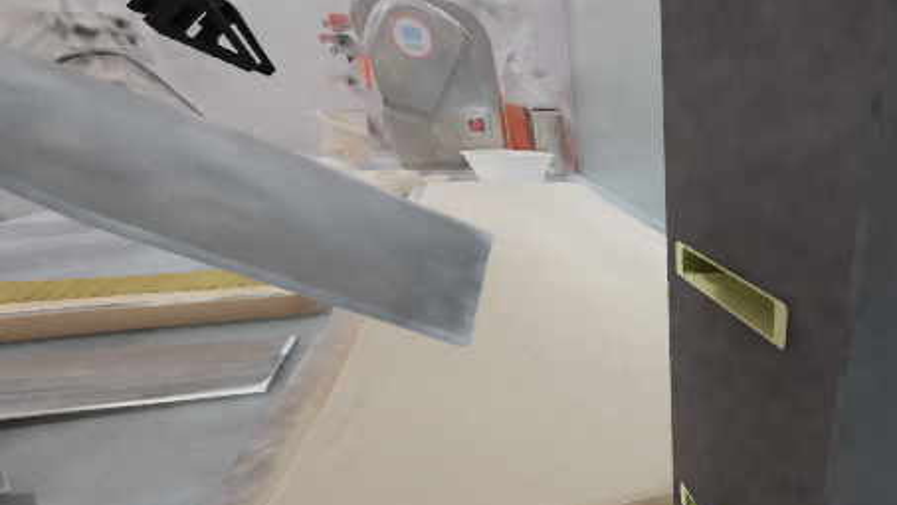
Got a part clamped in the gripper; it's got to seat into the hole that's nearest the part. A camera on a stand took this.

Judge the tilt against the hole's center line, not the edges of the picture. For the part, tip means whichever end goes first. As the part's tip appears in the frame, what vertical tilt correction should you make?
Tip tilted up
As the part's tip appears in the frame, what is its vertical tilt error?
Tip tilted down
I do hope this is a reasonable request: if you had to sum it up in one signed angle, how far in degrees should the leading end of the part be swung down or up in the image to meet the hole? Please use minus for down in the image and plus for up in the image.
+27°
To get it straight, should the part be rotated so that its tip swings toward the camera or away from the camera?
Toward the camera
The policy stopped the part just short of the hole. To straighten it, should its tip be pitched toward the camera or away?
Its tip should be pitched toward the camera.
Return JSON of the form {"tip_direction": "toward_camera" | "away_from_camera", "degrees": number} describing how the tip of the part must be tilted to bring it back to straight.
{"tip_direction": "toward_camera", "degrees": 6}
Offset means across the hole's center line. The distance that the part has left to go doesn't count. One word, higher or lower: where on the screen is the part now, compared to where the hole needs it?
higher
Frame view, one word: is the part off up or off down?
up
